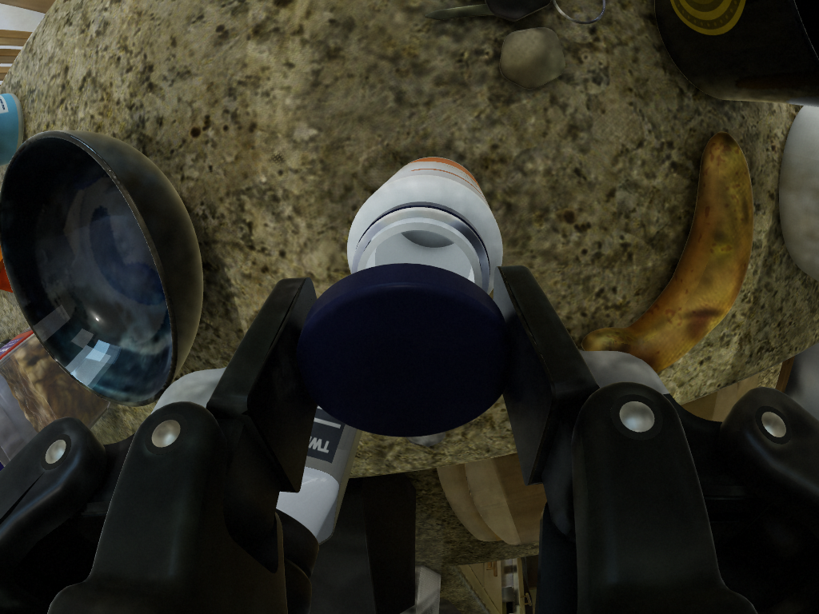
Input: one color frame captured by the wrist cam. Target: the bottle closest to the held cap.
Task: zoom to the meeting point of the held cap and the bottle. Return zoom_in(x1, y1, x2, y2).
zoom_in(210, 70, 600, 460)
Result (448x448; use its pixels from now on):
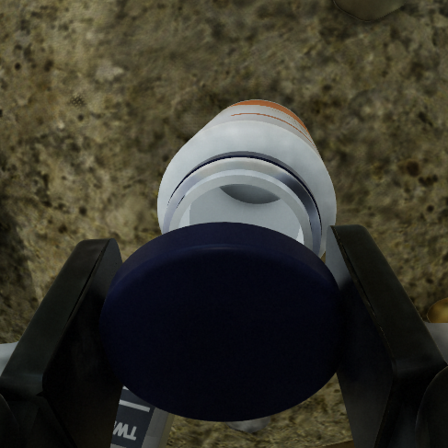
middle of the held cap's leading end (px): [223, 325]
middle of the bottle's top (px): [239, 245]
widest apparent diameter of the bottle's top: 146 px
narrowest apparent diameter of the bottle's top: 133 px
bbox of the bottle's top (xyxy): [167, 174, 312, 307]
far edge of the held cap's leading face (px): [208, 395]
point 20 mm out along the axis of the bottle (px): [231, 289]
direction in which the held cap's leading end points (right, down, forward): [-0.01, -0.60, 0.80]
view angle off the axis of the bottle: 24°
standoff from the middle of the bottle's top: 31.6 mm
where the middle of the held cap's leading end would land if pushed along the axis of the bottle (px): [239, 245]
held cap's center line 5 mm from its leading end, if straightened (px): [220, 343]
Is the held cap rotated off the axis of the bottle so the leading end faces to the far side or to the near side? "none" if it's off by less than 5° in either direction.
near side
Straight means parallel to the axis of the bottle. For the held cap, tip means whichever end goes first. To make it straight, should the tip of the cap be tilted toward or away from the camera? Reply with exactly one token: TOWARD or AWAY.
AWAY
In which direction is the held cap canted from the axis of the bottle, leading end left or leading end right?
left
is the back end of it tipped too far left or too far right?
right
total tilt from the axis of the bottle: 11°
